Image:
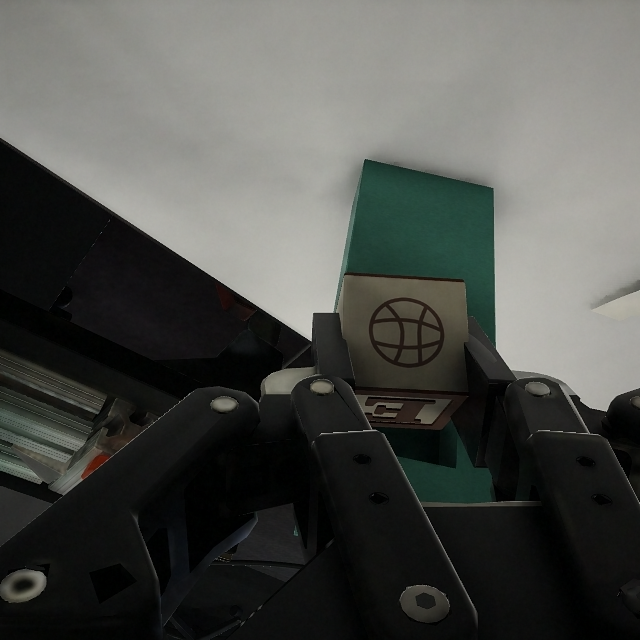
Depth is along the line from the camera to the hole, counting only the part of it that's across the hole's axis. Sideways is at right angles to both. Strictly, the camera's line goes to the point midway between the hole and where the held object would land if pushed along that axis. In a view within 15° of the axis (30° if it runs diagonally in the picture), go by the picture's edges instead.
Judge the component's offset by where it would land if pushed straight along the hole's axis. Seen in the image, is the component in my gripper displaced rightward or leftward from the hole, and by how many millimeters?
Leftward, 9 mm
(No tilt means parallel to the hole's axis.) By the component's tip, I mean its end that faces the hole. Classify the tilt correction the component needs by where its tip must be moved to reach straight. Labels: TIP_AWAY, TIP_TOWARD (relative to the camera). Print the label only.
TIP_TOWARD
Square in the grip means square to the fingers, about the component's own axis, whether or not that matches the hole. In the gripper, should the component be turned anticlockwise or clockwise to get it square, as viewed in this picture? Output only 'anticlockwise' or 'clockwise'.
anticlockwise
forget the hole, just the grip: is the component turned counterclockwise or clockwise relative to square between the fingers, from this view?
clockwise
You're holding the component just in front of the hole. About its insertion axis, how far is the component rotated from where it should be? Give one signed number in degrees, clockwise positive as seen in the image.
-8°
